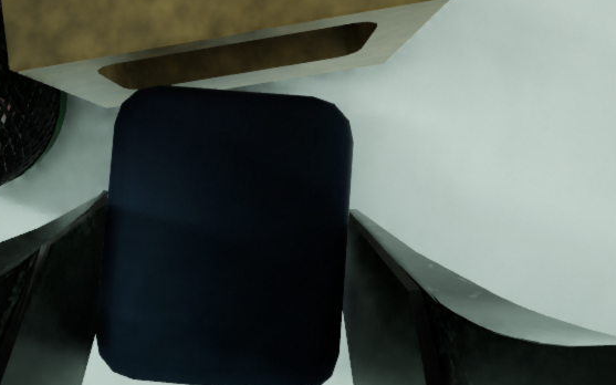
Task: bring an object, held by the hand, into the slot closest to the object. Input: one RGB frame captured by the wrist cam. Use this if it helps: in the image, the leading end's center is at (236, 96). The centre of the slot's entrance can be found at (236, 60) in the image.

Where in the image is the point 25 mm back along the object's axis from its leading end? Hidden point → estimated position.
(229, 180)

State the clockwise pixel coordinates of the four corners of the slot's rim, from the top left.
(89, 68), (383, 18), (357, 54), (129, 91)

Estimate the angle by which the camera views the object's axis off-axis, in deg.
81

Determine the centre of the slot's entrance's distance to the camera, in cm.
13.2 cm

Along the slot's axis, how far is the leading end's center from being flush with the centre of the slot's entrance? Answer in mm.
7 mm

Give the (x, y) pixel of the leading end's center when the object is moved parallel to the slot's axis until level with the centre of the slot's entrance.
(232, 73)

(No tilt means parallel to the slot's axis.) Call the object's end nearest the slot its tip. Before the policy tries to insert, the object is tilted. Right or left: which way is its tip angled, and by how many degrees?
Right, 13 degrees

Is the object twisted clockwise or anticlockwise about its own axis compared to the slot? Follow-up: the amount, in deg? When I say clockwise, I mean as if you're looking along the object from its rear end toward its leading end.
5° clockwise

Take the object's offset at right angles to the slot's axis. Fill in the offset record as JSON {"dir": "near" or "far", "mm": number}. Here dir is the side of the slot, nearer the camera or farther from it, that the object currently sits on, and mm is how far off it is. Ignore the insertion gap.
{"dir": "far", "mm": 15}

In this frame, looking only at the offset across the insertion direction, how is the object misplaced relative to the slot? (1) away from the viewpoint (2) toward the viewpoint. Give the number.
1

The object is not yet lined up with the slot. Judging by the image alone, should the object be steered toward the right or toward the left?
Toward the right

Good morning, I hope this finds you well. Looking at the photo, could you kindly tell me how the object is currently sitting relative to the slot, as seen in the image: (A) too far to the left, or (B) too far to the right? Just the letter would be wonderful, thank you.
A
